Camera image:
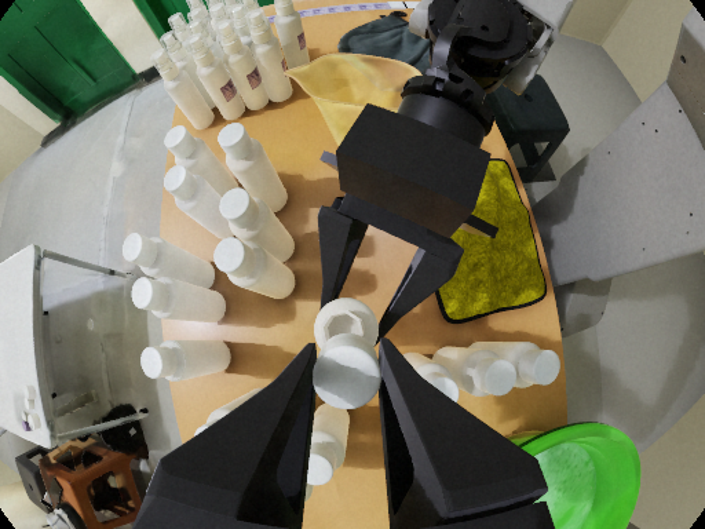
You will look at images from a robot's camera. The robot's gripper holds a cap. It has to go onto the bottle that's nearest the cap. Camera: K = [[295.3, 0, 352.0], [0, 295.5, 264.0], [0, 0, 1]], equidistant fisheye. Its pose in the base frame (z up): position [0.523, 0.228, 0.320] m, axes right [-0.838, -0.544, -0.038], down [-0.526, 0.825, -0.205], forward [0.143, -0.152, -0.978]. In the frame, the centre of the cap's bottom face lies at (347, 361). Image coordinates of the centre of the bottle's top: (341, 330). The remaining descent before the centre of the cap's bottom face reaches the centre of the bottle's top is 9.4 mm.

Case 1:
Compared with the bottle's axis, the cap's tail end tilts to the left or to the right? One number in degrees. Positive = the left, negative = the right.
-2

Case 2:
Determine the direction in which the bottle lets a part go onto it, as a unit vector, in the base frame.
[0.00, 0.00, -1.00]

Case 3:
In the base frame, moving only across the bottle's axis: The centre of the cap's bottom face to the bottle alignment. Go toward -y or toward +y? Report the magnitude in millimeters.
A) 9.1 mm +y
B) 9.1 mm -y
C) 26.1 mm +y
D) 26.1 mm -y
B

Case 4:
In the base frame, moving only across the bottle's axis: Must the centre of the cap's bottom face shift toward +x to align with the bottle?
yes

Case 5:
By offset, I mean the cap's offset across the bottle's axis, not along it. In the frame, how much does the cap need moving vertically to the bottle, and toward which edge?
13.0 mm, toward the top edge

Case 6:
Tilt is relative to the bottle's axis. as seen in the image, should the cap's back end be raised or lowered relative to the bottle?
it should be raised.

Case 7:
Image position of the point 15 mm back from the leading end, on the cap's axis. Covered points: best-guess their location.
(347, 372)

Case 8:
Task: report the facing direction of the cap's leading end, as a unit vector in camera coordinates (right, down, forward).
[0.00, 0.03, 1.00]

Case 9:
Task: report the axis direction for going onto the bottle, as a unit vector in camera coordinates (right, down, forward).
[0.04, 0.21, 0.98]

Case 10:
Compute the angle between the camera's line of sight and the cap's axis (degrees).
17

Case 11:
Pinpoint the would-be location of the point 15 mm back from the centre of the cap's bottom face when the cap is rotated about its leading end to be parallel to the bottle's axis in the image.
(345, 366)

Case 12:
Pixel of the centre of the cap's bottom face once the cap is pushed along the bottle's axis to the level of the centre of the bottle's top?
(348, 358)

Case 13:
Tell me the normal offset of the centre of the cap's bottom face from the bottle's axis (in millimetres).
13.4
